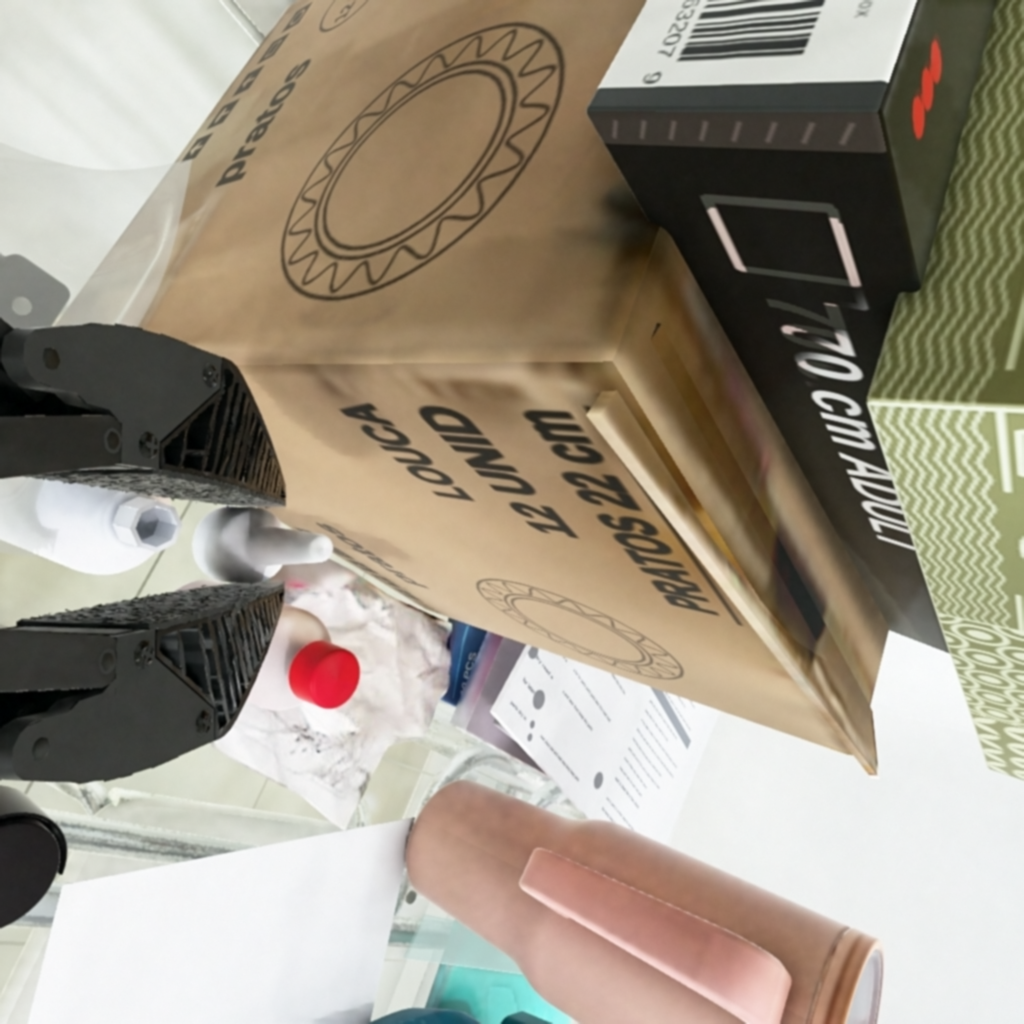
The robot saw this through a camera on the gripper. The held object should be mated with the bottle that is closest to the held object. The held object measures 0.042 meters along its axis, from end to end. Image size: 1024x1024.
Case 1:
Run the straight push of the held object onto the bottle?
No. Tilt the held object's back end 6 degrees toward the bottom of the picture and 4 degrees to the far side, pivoting on its leading end. Shift the held object 2.2 mm to the near side. Then push it straight on.
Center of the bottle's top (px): (156, 526)
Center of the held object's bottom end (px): (227, 544)
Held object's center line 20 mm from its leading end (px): (269, 545)
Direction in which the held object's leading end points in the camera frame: [-0.75, 0.01, 0.66]
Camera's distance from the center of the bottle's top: 23.6 cm
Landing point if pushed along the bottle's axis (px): (164, 527)
